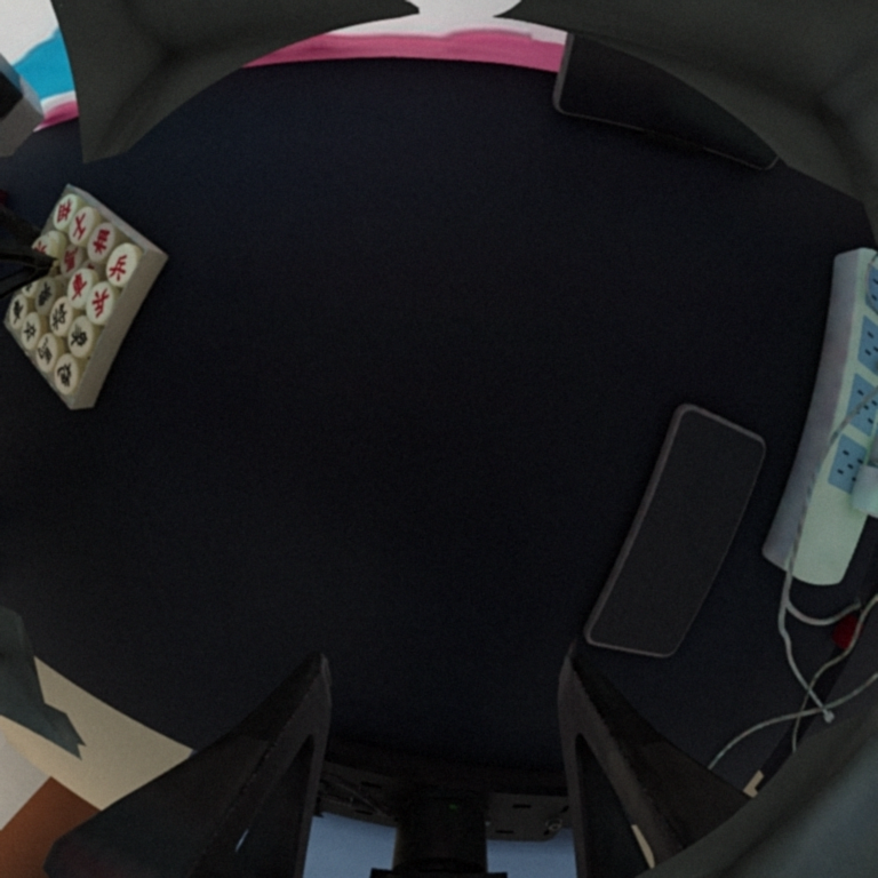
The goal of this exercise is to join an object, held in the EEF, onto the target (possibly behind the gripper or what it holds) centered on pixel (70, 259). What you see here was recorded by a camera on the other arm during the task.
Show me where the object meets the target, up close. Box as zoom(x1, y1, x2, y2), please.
zoom(10, 200, 130, 320)
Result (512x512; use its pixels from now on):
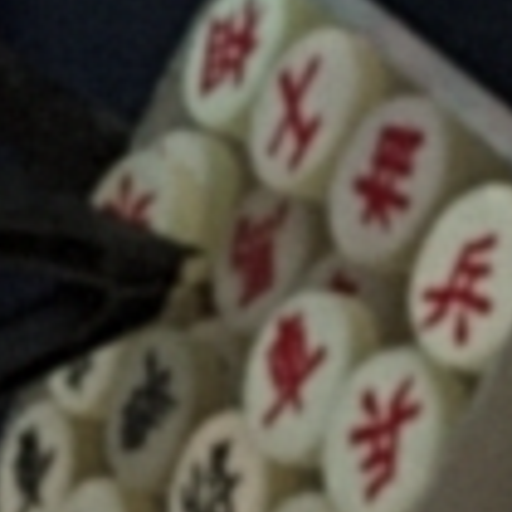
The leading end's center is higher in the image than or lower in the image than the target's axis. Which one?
lower
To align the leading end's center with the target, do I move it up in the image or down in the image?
up
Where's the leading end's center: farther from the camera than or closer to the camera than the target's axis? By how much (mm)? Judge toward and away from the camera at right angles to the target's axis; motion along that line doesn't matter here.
2 mm farther
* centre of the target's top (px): [257, 254]
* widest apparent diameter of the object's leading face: 172 px
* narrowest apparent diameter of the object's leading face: 86 px
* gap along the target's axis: 21 mm
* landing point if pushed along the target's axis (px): [248, 265]
